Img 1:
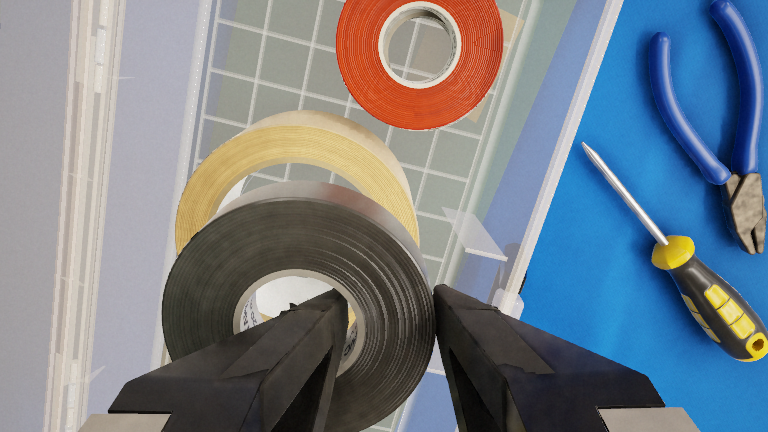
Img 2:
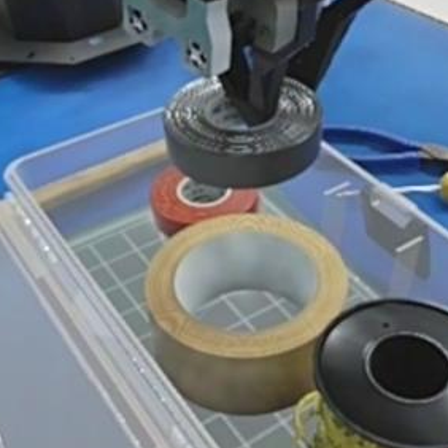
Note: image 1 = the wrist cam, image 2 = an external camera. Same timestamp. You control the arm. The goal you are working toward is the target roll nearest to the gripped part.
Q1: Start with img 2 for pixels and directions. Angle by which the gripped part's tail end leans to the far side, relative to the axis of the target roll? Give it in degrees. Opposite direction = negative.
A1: 0
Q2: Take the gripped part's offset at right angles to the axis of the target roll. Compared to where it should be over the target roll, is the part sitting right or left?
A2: right
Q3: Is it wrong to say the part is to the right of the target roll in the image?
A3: No
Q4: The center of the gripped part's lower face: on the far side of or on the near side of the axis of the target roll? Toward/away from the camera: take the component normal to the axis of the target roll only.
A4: Far side
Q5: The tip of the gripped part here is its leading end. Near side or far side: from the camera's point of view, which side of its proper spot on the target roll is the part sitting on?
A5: Far side
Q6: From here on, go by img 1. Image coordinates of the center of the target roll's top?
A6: [297, 246]
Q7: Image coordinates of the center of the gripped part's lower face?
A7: [308, 298]
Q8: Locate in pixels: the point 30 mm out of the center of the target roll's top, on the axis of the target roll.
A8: [287, 273]
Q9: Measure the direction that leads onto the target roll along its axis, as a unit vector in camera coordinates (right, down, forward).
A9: [-0.01, -0.31, 0.95]
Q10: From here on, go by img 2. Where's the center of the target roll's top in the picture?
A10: [245, 277]
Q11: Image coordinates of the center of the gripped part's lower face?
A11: [244, 143]
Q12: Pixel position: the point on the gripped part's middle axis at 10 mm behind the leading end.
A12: [243, 126]
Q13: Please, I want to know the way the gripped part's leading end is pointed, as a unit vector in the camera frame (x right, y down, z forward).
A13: [0.02, 0.75, 0.66]
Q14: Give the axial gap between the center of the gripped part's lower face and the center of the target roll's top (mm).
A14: 74.9 mm
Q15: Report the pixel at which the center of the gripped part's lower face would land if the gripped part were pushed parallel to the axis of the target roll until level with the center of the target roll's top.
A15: [247, 254]
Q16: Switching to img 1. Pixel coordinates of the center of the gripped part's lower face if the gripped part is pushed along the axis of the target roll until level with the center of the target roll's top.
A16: [328, 222]
